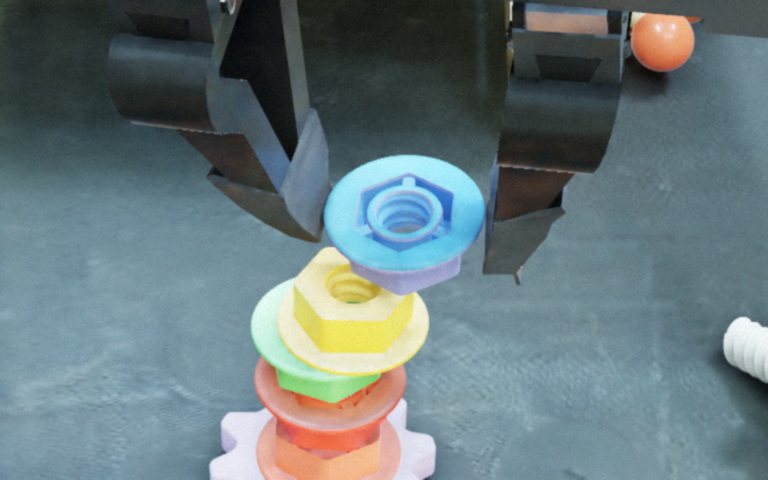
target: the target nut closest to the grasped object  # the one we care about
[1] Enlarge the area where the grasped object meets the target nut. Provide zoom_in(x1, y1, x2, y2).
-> zoom_in(150, 60, 570, 480)
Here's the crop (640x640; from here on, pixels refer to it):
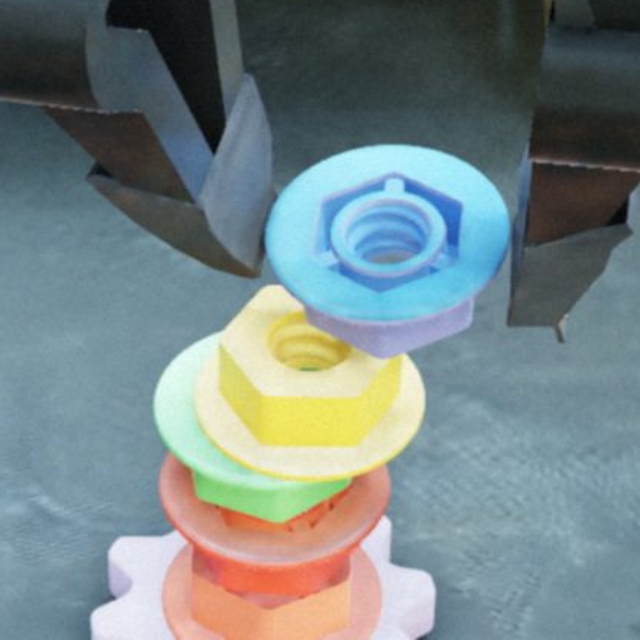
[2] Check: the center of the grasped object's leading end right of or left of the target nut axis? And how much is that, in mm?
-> 11.4 mm right
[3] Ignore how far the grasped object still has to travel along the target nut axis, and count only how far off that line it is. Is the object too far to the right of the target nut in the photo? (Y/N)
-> Y
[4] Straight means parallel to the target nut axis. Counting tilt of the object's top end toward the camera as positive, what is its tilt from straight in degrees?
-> 5°
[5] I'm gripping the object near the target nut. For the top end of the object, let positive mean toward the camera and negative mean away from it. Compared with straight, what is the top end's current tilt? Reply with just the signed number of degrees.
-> 5
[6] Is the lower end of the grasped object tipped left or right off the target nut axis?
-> right
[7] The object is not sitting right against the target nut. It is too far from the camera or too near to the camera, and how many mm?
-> Too far from the camera, by 1.4 mm.
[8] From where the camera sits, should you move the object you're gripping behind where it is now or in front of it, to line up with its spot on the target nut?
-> In front
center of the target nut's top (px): (310, 339)
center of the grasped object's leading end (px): (391, 289)
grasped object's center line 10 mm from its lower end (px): (388, 241)
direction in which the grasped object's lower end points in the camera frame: [0.06, 0.68, 0.73]
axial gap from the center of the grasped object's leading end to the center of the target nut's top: 9.1 mm
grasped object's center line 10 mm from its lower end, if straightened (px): (394, 237)
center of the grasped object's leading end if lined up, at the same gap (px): (312, 292)
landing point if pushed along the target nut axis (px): (389, 335)
